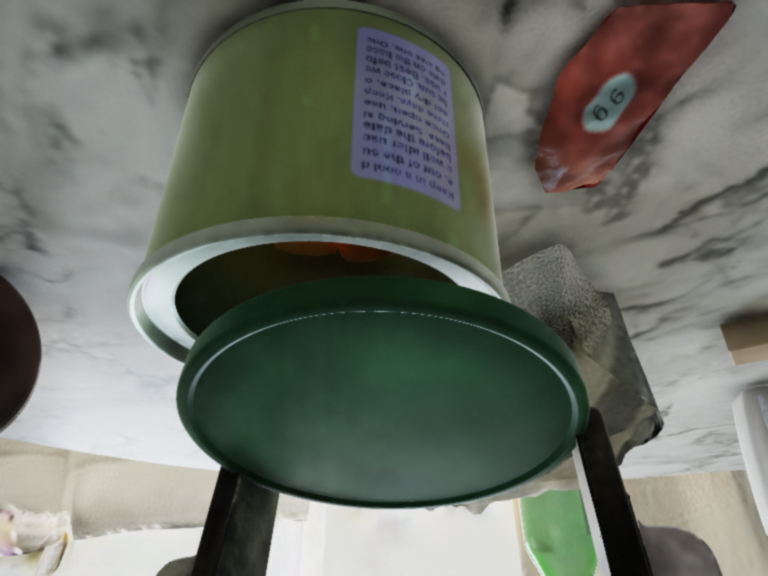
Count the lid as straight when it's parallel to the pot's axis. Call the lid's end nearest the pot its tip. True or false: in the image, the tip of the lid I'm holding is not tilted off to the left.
True
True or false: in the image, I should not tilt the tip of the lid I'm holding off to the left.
False
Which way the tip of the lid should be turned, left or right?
It should be turned to the left.
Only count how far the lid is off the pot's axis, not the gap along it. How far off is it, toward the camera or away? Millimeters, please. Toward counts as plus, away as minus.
-6.2 mm
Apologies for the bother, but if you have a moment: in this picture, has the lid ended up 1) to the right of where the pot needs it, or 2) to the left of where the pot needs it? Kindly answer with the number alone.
1
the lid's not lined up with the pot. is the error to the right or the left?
to the right
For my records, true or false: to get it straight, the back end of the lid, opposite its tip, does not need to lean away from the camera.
False
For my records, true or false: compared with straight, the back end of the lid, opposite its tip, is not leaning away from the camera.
True
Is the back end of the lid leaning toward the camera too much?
Yes
